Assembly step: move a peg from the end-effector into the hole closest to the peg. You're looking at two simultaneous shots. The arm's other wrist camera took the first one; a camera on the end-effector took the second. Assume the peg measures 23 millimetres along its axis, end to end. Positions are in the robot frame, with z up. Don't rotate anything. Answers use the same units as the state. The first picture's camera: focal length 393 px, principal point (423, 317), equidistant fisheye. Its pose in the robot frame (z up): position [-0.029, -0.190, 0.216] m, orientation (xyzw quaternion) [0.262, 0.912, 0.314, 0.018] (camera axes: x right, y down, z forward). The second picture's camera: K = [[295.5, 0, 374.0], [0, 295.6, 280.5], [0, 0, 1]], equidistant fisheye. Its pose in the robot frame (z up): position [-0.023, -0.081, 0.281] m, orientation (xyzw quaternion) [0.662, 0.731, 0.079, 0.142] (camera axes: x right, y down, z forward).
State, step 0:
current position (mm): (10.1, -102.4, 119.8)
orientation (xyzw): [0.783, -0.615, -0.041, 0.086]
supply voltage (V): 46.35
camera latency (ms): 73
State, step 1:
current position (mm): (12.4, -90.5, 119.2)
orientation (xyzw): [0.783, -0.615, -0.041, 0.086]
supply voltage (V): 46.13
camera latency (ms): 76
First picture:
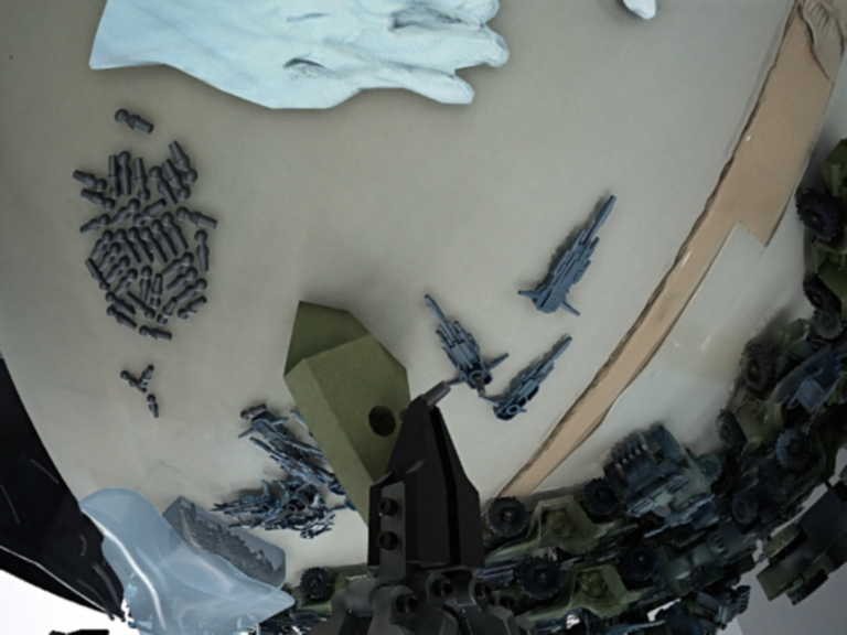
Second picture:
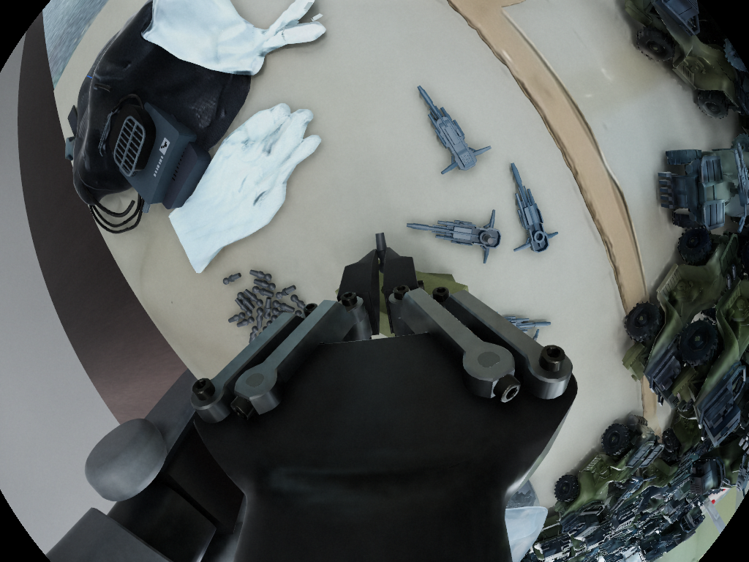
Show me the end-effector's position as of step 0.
(10.1, -102.4, 119.8)
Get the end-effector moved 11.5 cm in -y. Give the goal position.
(12.4, -205.5, 119.2)
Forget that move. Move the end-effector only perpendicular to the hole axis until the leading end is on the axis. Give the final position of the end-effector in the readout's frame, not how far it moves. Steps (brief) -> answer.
Now at (12.4, -90.5, 119.2)
Move by (-1.2, -0.8, -3.8)
x: 12.4 - 1.2 = 11.2
y: -90.5 - 0.8 = -91.3
z: 119.2 - 3.8 = 115.4
Answer: (11.2, -91.3, 115.4)
